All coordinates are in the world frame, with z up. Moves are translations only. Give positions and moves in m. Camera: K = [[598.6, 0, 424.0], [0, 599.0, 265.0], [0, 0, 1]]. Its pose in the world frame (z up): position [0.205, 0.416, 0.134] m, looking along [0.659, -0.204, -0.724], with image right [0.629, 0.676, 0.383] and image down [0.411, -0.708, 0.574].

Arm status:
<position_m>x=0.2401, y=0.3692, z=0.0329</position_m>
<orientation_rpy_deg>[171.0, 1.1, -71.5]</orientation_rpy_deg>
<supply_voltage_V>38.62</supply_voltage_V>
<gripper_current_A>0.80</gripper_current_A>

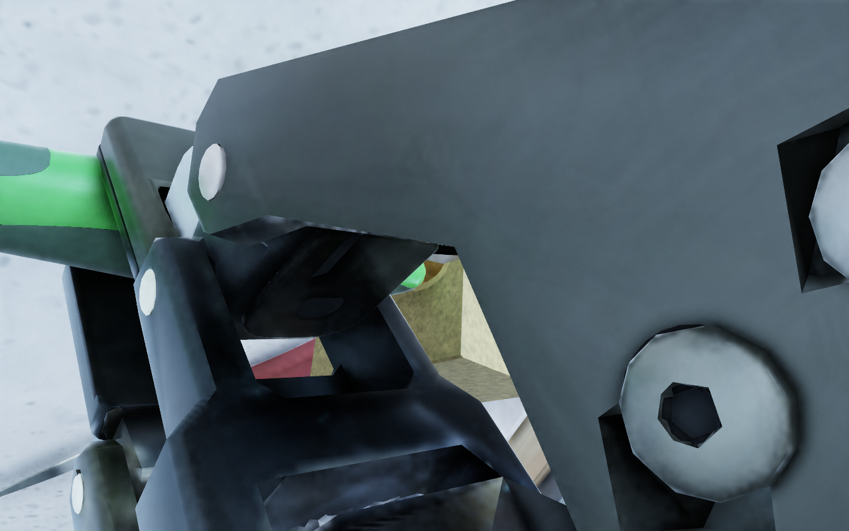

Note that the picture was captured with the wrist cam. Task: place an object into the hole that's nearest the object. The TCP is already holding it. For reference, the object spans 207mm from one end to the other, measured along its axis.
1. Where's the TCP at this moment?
x=0.2401, y=0.3692, z=0.0329

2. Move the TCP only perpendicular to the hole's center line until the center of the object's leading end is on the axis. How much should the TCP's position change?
x=-0.0002, y=0.0024, z=-0.0069

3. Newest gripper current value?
0.80 A
